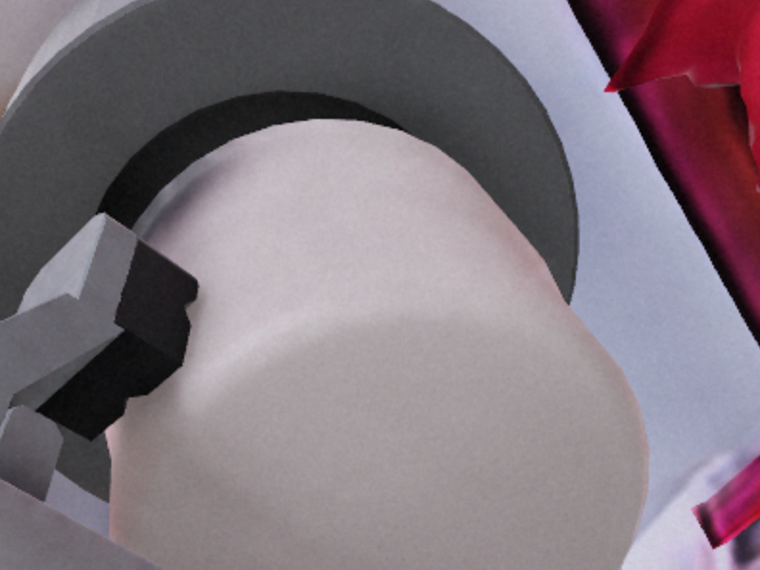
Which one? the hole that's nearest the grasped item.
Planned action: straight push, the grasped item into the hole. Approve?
Not yet. Swing the grasped item's back end 2 deg towards the camera, pivoting on its leading end. Move the grasped item 4.4 mm left and 1.1 mm away from the camera. Then slide it straight in.
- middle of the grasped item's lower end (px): (318, 318)
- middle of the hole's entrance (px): (282, 282)
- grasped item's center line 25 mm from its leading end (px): (347, 400)
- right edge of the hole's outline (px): (470, 227)
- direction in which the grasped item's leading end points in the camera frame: [-0.17, -0.37, 0.91]
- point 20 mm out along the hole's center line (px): (295, 332)
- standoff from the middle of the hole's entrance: 19.2 mm
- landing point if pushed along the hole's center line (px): (303, 270)
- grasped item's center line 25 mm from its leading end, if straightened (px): (343, 396)
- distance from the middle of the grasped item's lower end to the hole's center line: 4.6 mm
